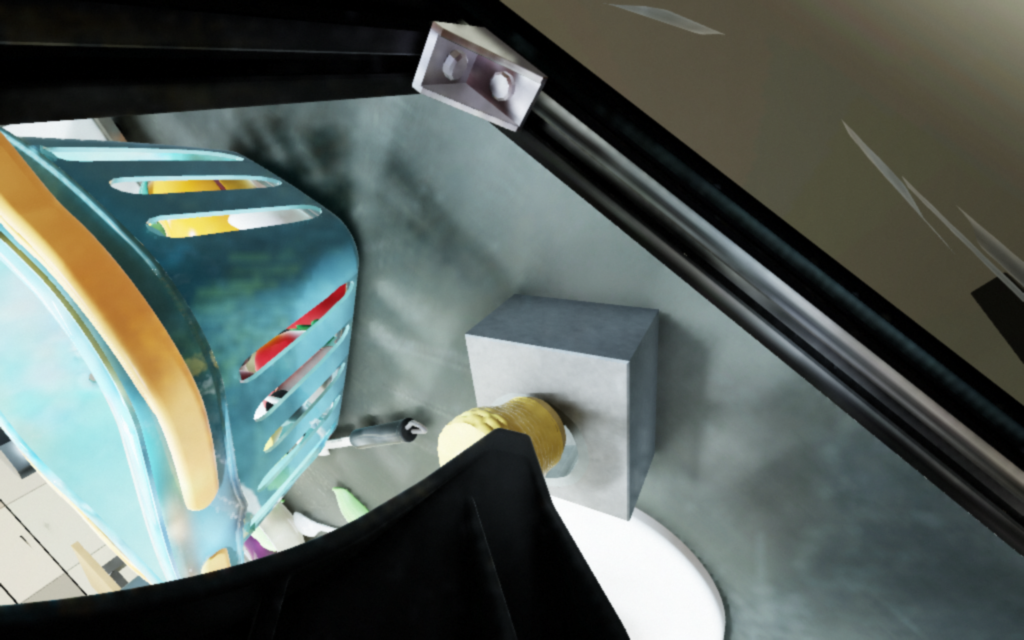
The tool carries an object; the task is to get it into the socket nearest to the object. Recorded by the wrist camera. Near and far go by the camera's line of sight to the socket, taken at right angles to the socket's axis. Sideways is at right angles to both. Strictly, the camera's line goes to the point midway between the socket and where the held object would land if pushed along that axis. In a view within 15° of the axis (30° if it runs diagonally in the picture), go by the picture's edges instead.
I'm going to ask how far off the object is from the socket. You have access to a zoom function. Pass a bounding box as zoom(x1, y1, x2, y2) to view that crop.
zoom(470, 300, 690, 520)
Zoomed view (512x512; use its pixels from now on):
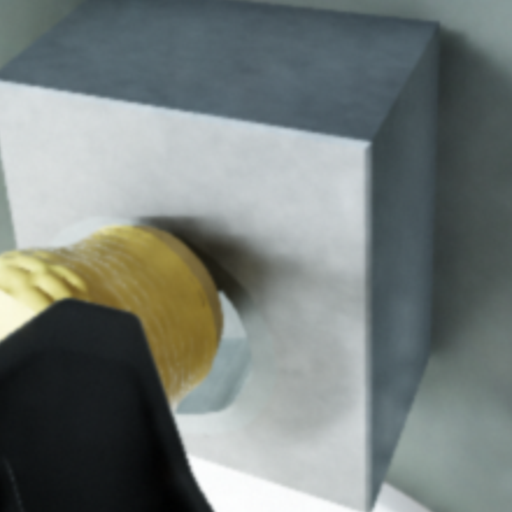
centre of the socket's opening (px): (150, 329)
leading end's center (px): (161, 294)
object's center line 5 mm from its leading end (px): (143, 308)
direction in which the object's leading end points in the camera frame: [0.64, -0.28, 0.71]
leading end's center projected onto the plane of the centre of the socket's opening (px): (172, 280)

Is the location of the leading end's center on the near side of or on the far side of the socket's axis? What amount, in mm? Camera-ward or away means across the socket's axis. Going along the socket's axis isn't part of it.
near side, 13.0 mm

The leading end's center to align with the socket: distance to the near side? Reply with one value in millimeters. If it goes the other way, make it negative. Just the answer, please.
-13.0

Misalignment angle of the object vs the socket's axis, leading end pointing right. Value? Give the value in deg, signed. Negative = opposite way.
+13
